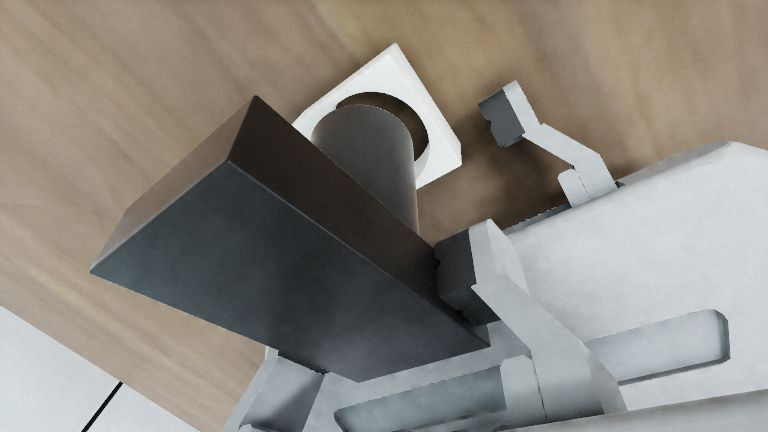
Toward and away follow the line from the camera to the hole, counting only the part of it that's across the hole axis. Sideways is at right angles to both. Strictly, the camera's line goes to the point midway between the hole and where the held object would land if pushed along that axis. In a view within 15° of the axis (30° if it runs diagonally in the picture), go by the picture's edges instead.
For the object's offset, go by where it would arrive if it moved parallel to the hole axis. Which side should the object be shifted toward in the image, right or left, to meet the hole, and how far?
Right, 4 mm
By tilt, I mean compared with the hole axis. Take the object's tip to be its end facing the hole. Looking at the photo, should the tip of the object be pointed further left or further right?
It should be pointed further right.
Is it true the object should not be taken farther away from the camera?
No
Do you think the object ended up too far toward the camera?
Yes
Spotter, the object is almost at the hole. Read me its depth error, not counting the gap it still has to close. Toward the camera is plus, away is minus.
+2 mm
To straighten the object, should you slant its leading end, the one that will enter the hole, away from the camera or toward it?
away
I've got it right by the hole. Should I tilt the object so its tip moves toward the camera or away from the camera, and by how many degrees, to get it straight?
Tip away from the camera, 10°
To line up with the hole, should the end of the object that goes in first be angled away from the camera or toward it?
away
